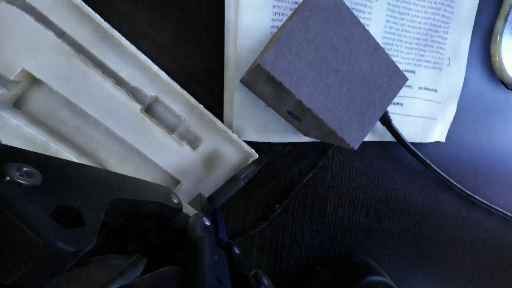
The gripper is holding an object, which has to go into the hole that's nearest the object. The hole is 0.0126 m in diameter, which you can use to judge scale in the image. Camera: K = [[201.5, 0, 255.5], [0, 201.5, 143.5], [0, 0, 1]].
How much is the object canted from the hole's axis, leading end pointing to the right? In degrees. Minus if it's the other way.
13

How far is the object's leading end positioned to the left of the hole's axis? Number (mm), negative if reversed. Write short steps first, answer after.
Leading end at (265, 157), hole at (294, 116)
Gap along the axis ≈ 32.0 mm
Pushed straight in, it lands at (294, 117)
Its miss has a component of 0.5 px to the right
Scale that way ≈ 1.55 px/mm
Offset = 0.5 / 1.55 = 0.3 mm
Answer: -0.3

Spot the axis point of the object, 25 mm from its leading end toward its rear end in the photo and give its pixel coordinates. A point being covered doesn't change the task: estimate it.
(236, 181)

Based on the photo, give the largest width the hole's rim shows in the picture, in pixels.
20

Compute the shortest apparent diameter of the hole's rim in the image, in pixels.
4

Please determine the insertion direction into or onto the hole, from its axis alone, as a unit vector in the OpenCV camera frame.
[0.60, -0.80, 0.00]

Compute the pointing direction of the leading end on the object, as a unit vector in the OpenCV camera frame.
[0.76, -0.65, 0.00]

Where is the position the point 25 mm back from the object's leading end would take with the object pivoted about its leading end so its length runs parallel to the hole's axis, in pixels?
(242, 187)

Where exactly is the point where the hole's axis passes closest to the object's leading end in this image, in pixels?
(265, 156)
